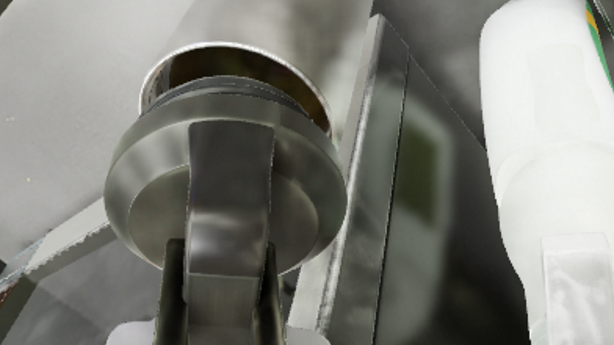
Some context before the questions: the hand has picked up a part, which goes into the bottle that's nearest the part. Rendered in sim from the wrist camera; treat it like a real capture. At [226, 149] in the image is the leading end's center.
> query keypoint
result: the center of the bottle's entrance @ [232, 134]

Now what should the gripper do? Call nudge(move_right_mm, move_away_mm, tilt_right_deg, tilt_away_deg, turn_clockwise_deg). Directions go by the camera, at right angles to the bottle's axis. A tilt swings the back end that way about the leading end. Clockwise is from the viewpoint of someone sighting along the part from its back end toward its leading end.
nudge(-0.2, 1.1, -14, 4, 0)

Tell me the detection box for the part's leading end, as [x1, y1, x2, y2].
[138, 73, 316, 209]

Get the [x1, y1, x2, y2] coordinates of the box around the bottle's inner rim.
[141, 46, 331, 203]

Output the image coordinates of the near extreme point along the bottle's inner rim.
[266, 56]

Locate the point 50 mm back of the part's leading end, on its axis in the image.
[220, 267]

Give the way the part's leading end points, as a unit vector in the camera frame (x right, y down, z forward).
[0.06, -0.74, 0.67]

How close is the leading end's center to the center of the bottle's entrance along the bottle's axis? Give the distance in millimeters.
9.8 mm

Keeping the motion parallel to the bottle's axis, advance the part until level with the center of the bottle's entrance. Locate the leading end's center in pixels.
[233, 132]

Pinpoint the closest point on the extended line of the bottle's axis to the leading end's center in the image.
[224, 151]

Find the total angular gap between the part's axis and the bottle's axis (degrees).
15°
